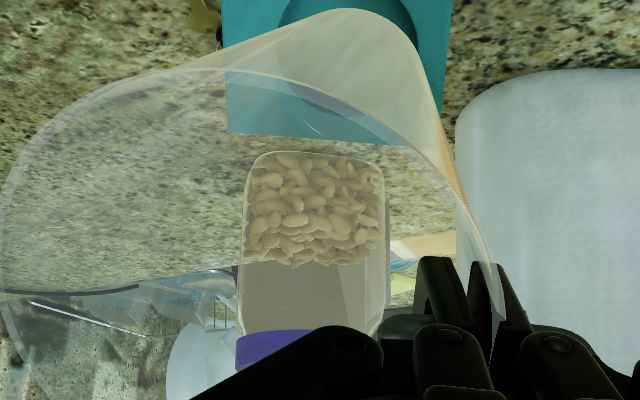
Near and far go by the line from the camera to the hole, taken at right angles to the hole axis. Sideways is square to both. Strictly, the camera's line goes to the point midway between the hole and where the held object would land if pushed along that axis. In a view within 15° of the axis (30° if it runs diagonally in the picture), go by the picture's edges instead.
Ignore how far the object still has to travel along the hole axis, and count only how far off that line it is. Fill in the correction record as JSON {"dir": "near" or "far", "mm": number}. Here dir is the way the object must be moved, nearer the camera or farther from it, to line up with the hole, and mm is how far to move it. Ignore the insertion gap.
{"dir": "near", "mm": 3.5}
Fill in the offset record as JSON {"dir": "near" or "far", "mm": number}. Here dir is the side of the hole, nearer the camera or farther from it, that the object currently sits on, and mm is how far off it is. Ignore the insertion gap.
{"dir": "far", "mm": 3.5}
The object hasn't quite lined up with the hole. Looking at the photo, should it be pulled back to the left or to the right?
It should be pulled back to the left.
